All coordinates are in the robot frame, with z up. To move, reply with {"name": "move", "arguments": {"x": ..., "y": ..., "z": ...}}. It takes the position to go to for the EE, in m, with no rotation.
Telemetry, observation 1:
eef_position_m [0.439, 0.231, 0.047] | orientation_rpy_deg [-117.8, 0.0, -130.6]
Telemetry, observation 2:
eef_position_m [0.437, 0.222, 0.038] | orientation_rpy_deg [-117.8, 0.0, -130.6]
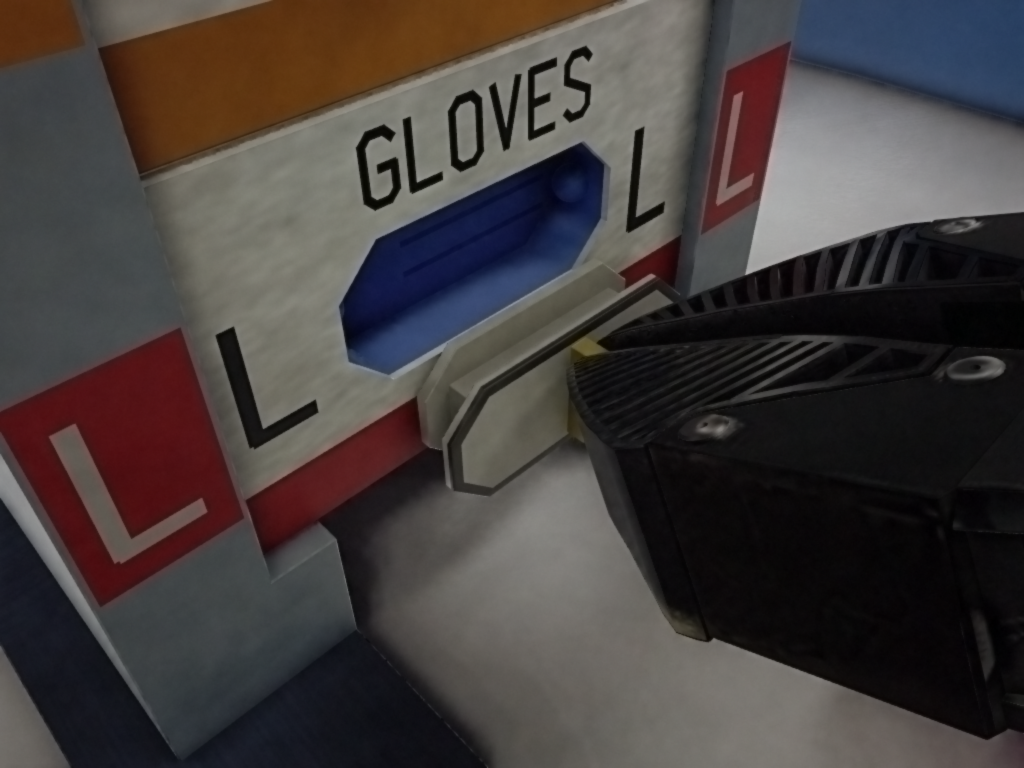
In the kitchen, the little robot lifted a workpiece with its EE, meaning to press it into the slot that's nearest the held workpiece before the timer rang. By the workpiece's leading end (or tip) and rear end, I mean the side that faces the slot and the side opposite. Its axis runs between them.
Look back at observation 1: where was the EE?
[0.439, 0.231, 0.047]
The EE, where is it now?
[0.437, 0.222, 0.038]
